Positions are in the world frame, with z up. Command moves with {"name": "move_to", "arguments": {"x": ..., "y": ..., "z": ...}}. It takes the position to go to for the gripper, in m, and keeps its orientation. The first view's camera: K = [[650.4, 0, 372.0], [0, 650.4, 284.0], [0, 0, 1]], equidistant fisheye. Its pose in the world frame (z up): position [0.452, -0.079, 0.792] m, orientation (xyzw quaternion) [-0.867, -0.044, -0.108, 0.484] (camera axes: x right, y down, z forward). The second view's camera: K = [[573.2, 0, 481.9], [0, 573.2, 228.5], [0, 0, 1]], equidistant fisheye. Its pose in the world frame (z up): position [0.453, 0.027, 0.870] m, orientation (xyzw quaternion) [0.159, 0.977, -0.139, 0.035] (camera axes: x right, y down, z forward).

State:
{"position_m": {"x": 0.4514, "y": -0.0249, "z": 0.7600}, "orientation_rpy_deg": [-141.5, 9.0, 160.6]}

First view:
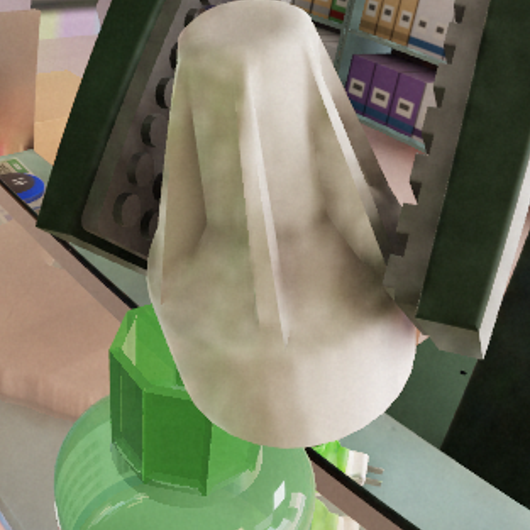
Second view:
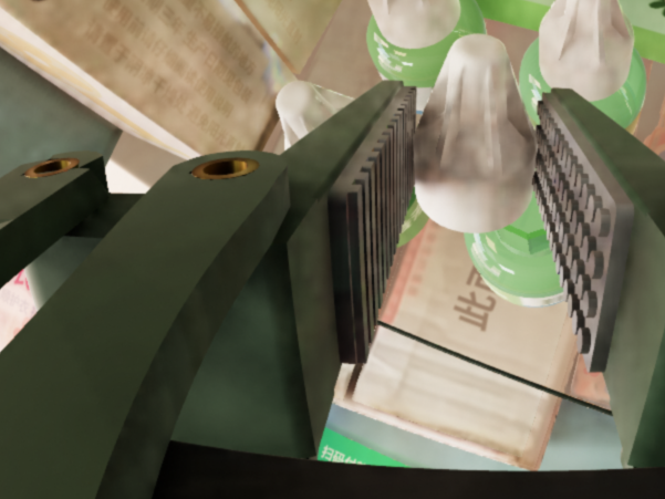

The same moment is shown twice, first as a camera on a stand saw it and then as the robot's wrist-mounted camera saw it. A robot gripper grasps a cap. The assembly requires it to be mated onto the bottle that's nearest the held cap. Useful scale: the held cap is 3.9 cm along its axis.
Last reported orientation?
[-141.5, 9.0, 160.6]
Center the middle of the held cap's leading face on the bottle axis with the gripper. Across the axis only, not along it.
{"name": "move_to", "arguments": {"x": 0.4393, "y": -0.0206, "z": 0.7600}}
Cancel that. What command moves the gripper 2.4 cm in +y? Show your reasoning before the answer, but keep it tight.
Now at {"x": 0.4514, "y": -0.0249, "z": 0.7600}
Move by {"x": 0.0000, "y": 0.0240, "z": 0.0000}
x: 0.4514 + 0.0000 = 0.4514
y: -0.0249 + 0.0240 = -0.0009
z: 0.7600 + 0.0000 = 0.7600
=> {"name": "move_to", "arguments": {"x": 0.4514, "y": -0.0009, "z": 0.7600}}
